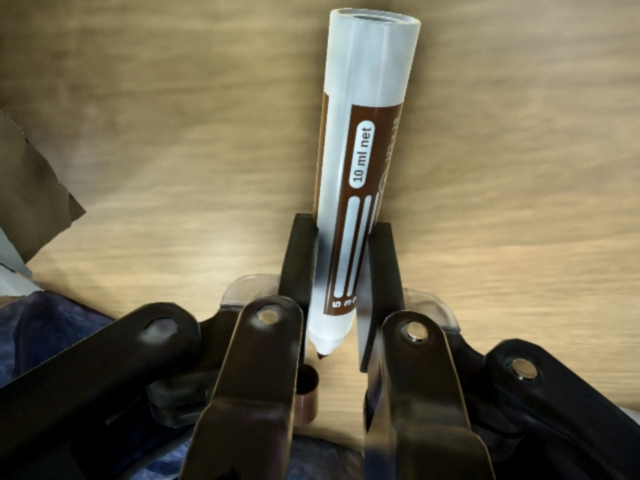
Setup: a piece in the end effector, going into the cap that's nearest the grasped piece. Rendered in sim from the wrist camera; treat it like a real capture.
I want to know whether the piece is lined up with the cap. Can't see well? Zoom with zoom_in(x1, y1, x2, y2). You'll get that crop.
zoom_in(240, 290, 400, 450)
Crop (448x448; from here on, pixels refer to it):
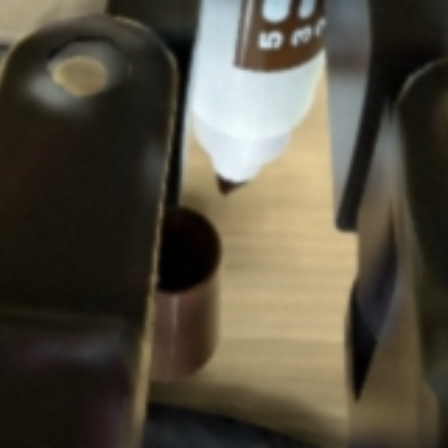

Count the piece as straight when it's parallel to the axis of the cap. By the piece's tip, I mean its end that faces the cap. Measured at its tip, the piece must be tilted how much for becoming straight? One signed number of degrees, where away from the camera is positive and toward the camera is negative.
+2°

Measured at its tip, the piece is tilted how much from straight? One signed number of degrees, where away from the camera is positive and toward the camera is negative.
-2°

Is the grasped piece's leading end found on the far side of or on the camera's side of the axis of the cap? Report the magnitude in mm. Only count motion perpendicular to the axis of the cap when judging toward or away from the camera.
camera's side, 5 mm

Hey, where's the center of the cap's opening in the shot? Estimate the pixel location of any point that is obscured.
x=172, y=248

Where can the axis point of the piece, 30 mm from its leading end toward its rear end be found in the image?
x=259, y=32

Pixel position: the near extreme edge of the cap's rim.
x=165, y=291

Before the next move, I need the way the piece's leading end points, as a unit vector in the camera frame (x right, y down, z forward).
[-0.09, 0.79, 0.60]

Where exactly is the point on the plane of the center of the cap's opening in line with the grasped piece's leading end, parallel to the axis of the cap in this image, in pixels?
x=219, y=284
